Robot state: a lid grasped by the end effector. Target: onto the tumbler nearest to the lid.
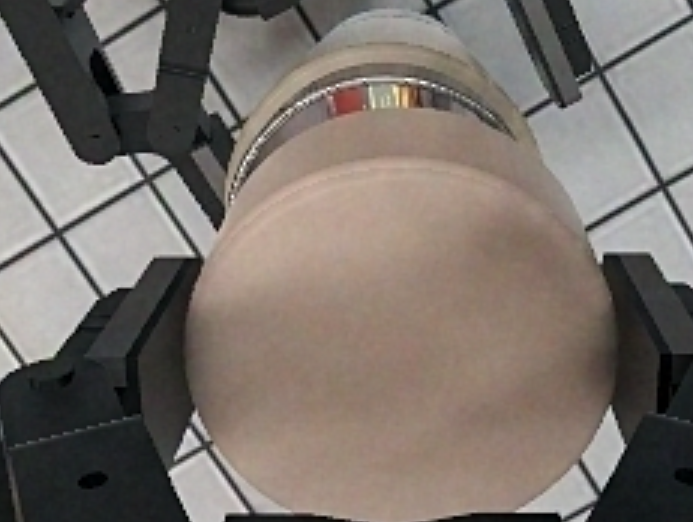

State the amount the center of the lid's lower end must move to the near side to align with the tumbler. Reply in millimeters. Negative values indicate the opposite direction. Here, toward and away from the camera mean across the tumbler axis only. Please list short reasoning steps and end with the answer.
Leading end at [402, 285], tumbler at [385, 233]
Gap along the axis ≈ 7.8 mm
Pushed straight on, it lands at [402, 270]
Its miss has a component of 37.0 px to the far side
Scale that way ≈ 5.46 px/mm
Offset = 37.0 / 5.46 = 6.8 mm
Answer: 6.8
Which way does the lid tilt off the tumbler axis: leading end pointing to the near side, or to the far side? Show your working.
If it were straight, the lid would be seen about 19° from end-on
It's seen about 28° from end-on
Its rear end leans 28 - 19 = 9° to the far side, so its leading end points to the near side
Answer: Near side
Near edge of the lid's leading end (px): [405, 105]
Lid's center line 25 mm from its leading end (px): [401, 366]
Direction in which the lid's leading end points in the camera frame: [0.00, -0.34, 0.94]
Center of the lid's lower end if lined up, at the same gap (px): [384, 246]
